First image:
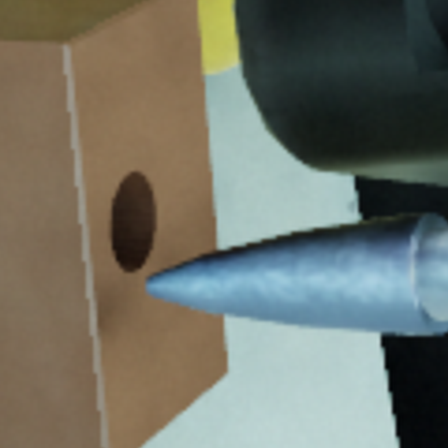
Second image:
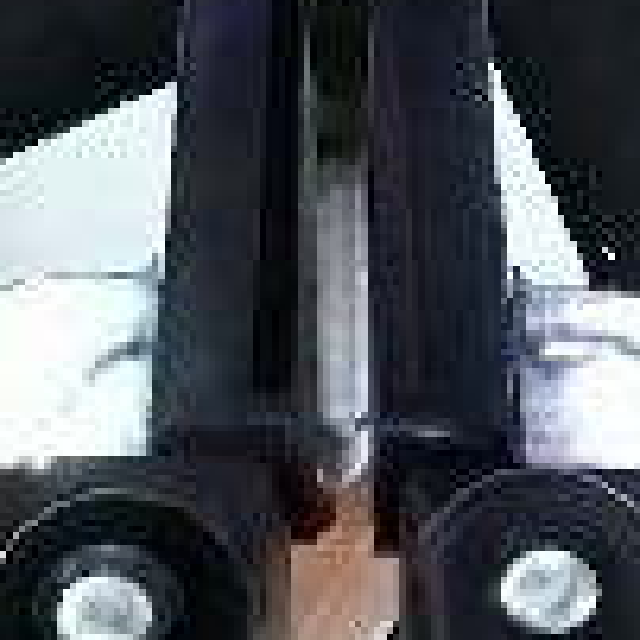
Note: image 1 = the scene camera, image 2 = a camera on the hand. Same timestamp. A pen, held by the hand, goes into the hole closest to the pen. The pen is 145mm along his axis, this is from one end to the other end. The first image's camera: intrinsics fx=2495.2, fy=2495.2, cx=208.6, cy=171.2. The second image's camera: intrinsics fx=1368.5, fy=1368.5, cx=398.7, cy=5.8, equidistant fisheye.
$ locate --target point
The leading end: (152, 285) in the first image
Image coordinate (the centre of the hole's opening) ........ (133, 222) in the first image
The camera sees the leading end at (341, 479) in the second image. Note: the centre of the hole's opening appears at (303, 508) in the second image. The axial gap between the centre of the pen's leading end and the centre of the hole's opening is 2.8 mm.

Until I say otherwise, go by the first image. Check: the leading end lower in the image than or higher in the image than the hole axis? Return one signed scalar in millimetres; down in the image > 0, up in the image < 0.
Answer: +5.6

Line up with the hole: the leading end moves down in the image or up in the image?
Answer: up

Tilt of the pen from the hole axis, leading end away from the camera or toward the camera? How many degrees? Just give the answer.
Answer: away, 9.3 degrees

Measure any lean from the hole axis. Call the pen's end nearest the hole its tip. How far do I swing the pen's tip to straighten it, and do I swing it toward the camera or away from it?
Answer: 9.3°, toward the camera

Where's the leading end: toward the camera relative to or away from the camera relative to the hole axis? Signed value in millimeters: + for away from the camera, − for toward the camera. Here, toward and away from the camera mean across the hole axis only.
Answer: -0.6

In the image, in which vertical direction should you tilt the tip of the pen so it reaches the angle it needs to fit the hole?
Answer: Up

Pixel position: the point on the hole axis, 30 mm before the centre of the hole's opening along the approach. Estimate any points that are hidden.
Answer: (442, 246)

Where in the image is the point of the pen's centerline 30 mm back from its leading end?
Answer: (442, 272)

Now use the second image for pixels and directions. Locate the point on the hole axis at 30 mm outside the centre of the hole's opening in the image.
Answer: (295, 382)

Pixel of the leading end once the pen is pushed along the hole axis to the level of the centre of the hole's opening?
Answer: (341, 490)

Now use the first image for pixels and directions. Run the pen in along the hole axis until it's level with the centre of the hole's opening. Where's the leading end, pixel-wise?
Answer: (125, 283)

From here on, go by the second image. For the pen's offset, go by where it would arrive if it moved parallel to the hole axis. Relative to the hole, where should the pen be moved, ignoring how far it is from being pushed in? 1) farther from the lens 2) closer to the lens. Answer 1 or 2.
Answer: 2

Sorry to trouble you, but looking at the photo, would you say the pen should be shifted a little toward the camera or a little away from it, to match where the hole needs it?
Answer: toward
